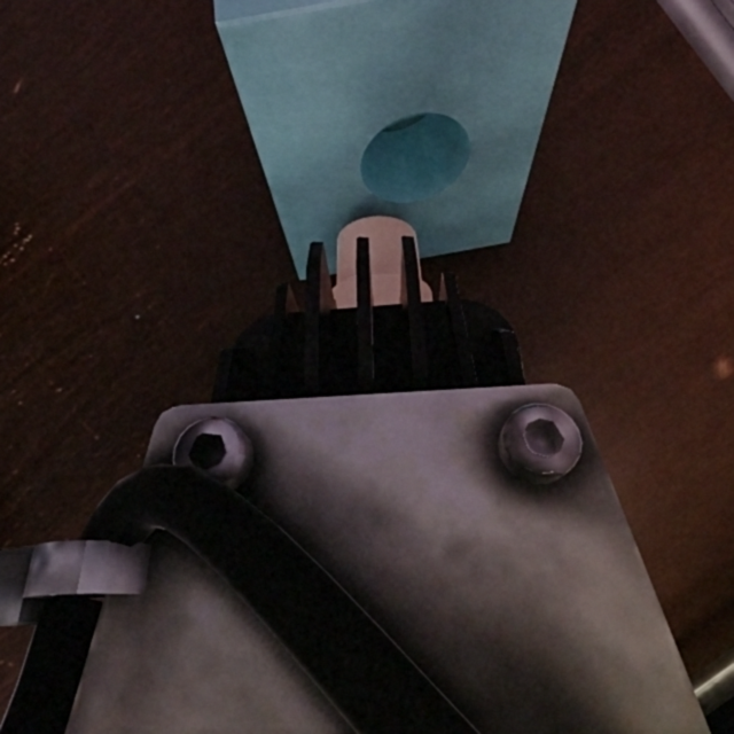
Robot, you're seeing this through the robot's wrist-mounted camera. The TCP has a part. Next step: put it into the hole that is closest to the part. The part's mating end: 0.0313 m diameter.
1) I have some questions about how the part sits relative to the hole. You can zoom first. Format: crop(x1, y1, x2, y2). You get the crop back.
crop(250, 40, 550, 340)
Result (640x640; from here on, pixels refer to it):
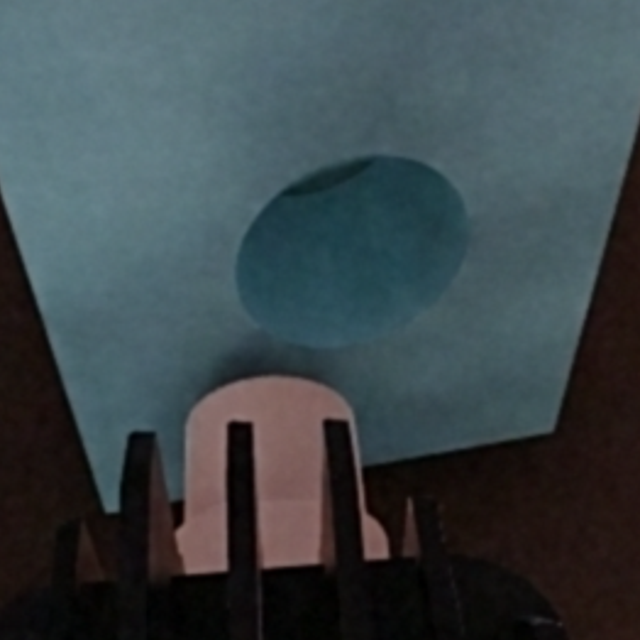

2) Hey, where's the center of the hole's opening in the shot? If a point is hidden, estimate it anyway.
(352, 260)

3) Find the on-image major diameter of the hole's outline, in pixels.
244 px

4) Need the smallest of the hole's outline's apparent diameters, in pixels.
178 px

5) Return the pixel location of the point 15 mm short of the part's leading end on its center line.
(274, 514)

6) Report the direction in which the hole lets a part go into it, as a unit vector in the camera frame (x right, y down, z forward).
[-0.17, -0.89, 0.43]

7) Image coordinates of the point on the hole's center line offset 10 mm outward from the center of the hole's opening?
(368, 315)

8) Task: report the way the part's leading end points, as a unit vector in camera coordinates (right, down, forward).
[-0.04, -0.95, 0.31]

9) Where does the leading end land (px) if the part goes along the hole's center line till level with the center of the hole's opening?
(259, 375)

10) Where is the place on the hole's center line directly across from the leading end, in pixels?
(366, 309)

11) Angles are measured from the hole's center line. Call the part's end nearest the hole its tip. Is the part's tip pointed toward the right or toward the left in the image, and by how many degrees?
Toward the right, 9°

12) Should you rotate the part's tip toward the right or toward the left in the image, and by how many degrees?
Toward the left, 9°

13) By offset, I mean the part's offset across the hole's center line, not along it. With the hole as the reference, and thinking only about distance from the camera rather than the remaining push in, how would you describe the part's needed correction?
Closer to the camera

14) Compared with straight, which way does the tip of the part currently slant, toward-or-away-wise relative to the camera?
Toward the camera

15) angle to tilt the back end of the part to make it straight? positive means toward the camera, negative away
+6°

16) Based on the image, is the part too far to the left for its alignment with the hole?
Yes

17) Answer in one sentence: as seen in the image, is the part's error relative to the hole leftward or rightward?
Its error is leftward.

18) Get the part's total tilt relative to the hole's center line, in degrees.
10 degrees
